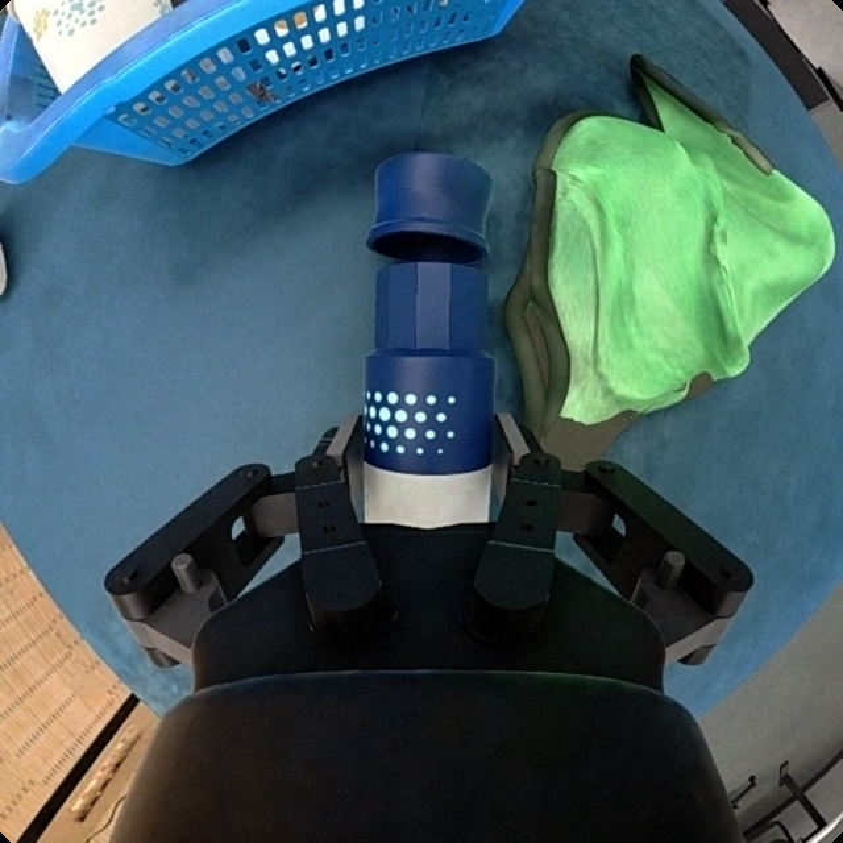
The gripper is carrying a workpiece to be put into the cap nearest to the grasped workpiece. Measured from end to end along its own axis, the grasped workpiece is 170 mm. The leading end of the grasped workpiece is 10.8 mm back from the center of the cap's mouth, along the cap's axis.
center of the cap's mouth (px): [427, 250]
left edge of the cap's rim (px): [371, 246]
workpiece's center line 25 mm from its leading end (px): [430, 341]
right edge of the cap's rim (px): [482, 257]
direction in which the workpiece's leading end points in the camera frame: [0.02, -0.99, -0.15]
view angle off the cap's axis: 74.2°
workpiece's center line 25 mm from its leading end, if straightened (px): [425, 340]
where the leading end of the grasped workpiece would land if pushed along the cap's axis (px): [434, 247]
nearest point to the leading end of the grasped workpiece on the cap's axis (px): [424, 277]
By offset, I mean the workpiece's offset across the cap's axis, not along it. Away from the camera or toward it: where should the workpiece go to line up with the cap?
Away from it
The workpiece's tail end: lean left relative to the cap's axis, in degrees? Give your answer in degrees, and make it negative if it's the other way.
-4.3
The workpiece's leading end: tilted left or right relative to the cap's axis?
left
